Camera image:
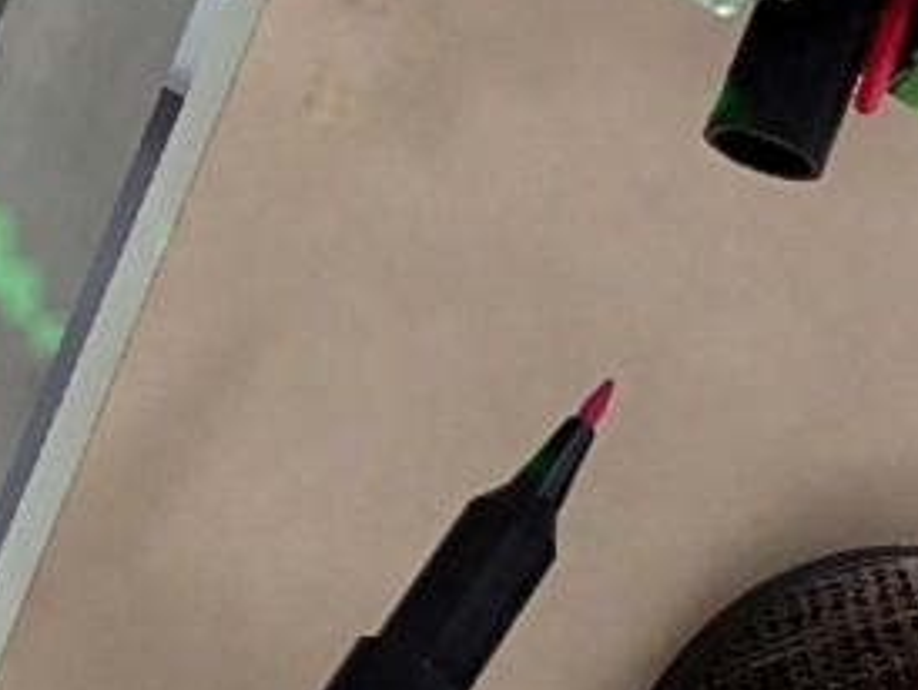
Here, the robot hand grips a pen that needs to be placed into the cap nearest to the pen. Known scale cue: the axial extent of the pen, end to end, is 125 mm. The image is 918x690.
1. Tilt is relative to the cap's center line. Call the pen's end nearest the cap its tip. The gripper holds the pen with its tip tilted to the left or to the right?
The tip is tilted to the right.

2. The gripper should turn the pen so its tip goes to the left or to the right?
So the tip goes to the left.

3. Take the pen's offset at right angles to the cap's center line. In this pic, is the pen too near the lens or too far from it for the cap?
Too near

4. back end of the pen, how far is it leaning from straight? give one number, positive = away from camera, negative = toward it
-13°

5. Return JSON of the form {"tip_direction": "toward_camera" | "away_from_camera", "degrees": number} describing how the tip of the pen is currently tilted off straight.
{"tip_direction": "away_from_camera", "degrees": 13}

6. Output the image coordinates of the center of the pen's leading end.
[612, 380]

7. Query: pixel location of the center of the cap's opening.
[762, 153]

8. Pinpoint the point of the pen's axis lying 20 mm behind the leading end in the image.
[486, 568]

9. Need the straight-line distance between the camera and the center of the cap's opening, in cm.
24.3 cm

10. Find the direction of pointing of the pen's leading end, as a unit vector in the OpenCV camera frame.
[0.54, -0.78, 0.32]

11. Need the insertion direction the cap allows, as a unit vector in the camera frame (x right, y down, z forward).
[0.37, -0.92, 0.12]

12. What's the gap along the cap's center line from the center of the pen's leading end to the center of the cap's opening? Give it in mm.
24.0 mm

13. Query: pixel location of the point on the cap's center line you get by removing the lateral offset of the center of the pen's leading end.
[661, 412]

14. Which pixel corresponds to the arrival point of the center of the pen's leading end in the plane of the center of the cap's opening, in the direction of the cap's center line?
[715, 117]
